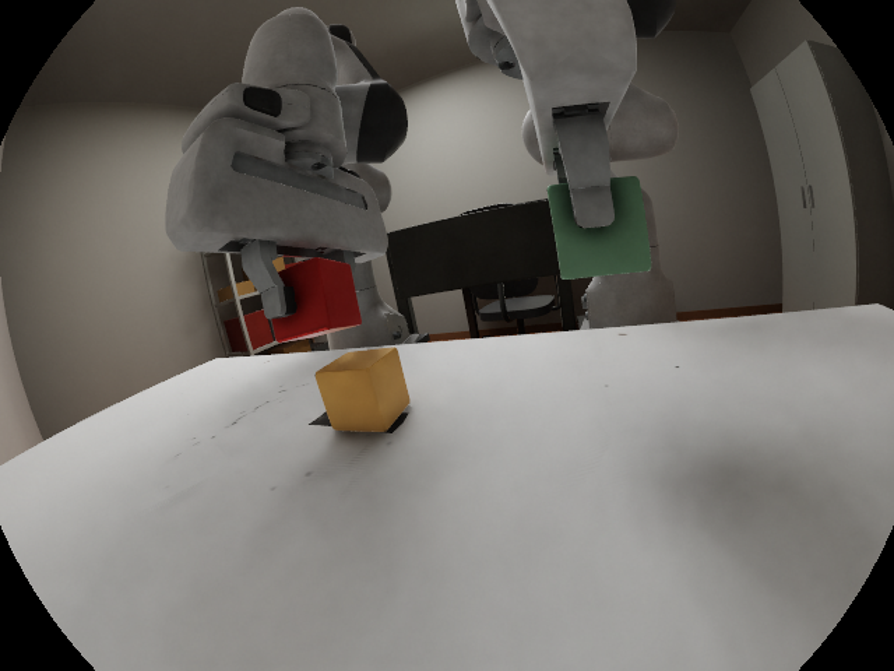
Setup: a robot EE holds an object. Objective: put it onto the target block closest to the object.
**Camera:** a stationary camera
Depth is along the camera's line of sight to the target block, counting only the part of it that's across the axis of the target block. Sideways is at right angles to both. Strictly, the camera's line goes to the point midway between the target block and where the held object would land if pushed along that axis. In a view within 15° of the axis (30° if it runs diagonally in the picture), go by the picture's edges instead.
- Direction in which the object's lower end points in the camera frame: [0.22, 0.97, 0.04]
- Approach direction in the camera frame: [0.19, 0.95, 0.23]
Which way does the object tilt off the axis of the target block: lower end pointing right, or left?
Left
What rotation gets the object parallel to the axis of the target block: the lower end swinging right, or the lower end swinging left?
Right
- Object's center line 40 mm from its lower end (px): (309, 278)
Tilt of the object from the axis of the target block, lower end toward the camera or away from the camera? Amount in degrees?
Toward, 11 degrees
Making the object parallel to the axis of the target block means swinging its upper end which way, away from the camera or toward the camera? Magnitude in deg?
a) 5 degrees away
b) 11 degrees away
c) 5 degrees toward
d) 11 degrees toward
d
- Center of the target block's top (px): (356, 359)
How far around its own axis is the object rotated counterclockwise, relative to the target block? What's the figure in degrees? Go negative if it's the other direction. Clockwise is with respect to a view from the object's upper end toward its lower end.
7
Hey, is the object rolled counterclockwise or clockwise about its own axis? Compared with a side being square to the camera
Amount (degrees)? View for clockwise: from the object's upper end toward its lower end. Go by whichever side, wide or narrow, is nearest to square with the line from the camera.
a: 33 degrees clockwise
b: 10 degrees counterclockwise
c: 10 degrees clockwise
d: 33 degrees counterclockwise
a
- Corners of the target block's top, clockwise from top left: (312, 372), (347, 351), (397, 346), (367, 369)
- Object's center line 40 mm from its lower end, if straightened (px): (306, 278)
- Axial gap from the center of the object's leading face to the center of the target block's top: 24.8 mm
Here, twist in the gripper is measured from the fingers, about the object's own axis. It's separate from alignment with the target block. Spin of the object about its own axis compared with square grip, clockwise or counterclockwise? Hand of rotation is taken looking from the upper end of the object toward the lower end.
Counterclockwise
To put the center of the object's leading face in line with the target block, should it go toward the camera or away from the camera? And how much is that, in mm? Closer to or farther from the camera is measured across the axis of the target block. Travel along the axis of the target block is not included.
Unclear from this view: somewhere between 3.0 mm toward and 15.0 mm away. A closer look or another angle would help.
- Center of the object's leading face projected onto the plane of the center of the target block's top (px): (329, 366)
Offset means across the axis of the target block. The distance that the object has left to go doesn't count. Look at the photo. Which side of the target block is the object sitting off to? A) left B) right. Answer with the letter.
A
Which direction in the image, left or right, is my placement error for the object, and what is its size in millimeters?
Left, 20.0 mm
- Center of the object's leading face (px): (320, 333)
